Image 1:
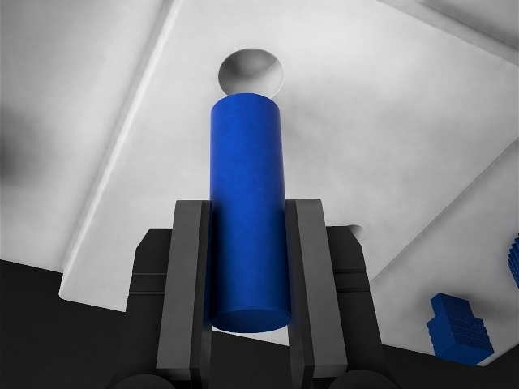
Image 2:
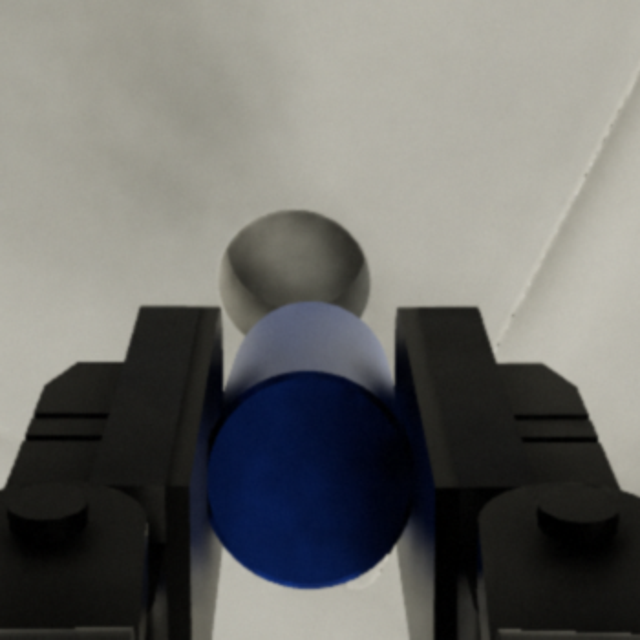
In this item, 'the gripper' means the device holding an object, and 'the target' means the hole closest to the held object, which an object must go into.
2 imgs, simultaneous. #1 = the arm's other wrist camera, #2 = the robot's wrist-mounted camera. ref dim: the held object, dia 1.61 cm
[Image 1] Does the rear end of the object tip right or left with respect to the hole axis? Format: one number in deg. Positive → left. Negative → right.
+1
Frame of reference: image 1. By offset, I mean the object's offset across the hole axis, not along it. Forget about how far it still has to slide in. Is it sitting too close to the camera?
Yes
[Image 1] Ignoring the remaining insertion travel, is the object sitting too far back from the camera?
No.
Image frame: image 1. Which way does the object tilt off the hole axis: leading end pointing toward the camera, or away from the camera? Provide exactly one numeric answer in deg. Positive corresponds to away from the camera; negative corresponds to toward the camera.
-14
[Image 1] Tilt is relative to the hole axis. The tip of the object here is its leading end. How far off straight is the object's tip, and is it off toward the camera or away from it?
14°, toward the camera
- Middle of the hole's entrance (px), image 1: [251, 77]
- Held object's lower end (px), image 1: [245, 113]
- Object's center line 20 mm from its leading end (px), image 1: [247, 188]
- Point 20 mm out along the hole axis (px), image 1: [254, 126]
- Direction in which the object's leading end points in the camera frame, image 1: [-0.03, -0.87, 0.49]
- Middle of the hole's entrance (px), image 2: [293, 282]
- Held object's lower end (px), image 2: [311, 380]
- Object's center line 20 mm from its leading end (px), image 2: [310, 414]
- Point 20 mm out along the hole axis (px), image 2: [289, 351]
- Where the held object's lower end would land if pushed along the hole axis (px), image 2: [313, 311]
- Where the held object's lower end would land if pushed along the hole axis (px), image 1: [242, 66]
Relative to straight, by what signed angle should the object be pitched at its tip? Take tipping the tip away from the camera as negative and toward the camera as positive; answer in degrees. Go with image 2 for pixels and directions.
+15°
